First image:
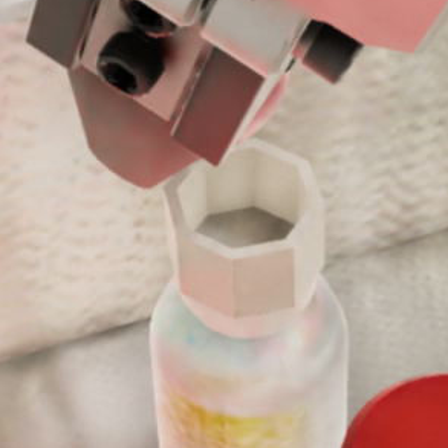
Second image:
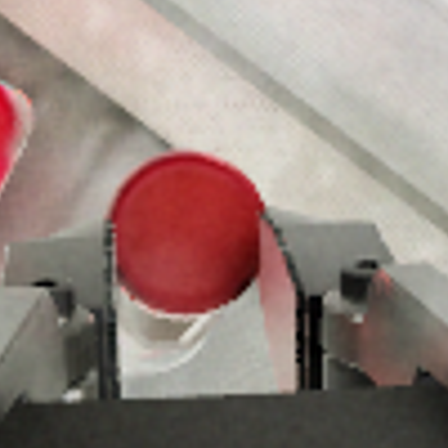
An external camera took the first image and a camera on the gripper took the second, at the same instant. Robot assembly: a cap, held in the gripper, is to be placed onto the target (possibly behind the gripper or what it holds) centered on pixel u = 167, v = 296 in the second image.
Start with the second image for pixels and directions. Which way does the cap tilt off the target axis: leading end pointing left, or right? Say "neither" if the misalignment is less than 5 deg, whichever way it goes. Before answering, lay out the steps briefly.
Leading end at x=183, y=240
10 mm back along its center line: x=185, y=233
If it were straight, that would be at x=195, y=235
The difference has a component of 9.5 px left
At about 7.19 px/mm, that's 9.5 / 7.19 = 1.3 mm
Its tail end leans asin(1.3 / 10) = 7° that way, so its leading end points right
So: right
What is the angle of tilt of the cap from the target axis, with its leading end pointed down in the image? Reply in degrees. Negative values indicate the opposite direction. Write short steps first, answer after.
Leading end at x=183, y=240
10 mm back along its center line: x=185, y=233
If it were straight, that would be at x=195, y=235
The difference has a component of 1.3 px up in the image
At about 7.26 px/mm, that's 1.3 / 7.26 = 0.2 mm
Its tail end leans asin(0.2 / 10) = 1° that way, so its leading end points down in the image
So: +1
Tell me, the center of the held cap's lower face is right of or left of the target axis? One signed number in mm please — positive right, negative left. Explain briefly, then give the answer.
Leading end at x=183, y=240, target at x=167, y=296
Gap along the axis ≈ 14.1 mm
Pushed straight on, it lands at x=168, y=247
Its miss has a component of 1.1 px right
Scale that way ≈ 6.53 px/mm
Offset = 1.1 / 6.53 = 0.2 mm
So: +0.2
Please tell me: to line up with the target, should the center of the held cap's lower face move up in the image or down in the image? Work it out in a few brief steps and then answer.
Leading end at x=183, y=240, target at x=167, y=296
Gap along the axis ≈ 14.1 mm
Pushed straight on, it lands at x=168, y=247
Its miss has a component of 48.9 px up in the image
Scale that way ≈ 6.58 px/mm
Offset = 48.9 / 6.58 = 7.4 mm
So: down
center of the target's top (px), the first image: x=244, y=196
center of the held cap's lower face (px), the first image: x=183, y=78
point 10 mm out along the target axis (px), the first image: x=242, y=132
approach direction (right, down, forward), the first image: [0.07, 0.79, 0.62]
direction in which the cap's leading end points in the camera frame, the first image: [0.16, 0.71, 0.68]
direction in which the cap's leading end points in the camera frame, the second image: [0.04, 0.22, 0.97]
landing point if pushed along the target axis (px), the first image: x=188, y=168
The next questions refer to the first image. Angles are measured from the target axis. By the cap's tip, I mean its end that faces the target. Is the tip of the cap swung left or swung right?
It's swung right.
